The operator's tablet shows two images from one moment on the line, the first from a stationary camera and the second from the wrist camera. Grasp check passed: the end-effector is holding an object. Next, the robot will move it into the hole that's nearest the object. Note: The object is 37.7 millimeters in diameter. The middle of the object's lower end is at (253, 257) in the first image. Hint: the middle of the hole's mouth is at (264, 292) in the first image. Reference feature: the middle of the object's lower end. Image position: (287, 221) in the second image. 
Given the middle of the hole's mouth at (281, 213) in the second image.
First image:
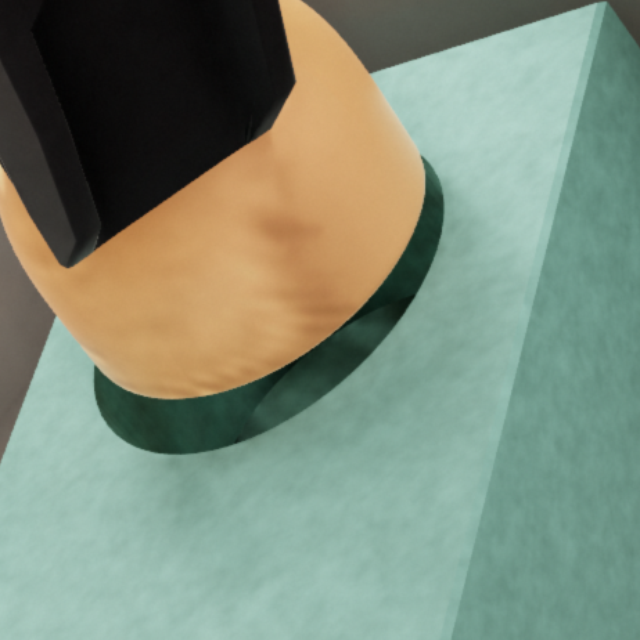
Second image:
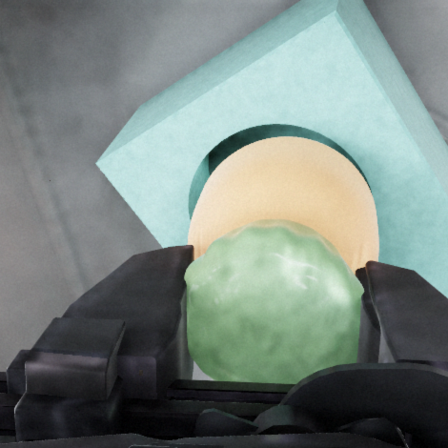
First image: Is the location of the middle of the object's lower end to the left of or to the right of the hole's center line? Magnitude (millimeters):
Right, 1 mm

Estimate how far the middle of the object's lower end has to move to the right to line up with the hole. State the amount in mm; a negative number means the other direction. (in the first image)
-1

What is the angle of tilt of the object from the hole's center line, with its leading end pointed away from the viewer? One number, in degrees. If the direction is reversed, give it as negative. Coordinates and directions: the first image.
1

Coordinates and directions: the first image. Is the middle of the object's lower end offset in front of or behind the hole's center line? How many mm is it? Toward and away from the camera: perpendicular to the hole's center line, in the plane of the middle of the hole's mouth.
In front, 2 mm

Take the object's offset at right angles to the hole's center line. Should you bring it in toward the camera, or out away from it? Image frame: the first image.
Out away from it

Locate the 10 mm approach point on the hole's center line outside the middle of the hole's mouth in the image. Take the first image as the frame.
(208, 223)

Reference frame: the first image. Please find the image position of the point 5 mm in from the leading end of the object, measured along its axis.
(228, 221)

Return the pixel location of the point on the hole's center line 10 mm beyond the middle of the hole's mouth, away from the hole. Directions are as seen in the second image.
(275, 236)

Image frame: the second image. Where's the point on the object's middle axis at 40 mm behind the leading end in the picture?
(270, 324)

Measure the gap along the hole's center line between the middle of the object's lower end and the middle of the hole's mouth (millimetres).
5 mm

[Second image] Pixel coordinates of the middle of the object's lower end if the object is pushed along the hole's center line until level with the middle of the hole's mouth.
(290, 211)

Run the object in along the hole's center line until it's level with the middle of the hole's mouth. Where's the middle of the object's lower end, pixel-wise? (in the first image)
(280, 290)

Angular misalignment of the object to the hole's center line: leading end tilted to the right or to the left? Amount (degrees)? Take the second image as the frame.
Left, 2°

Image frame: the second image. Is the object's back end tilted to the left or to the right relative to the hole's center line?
Right
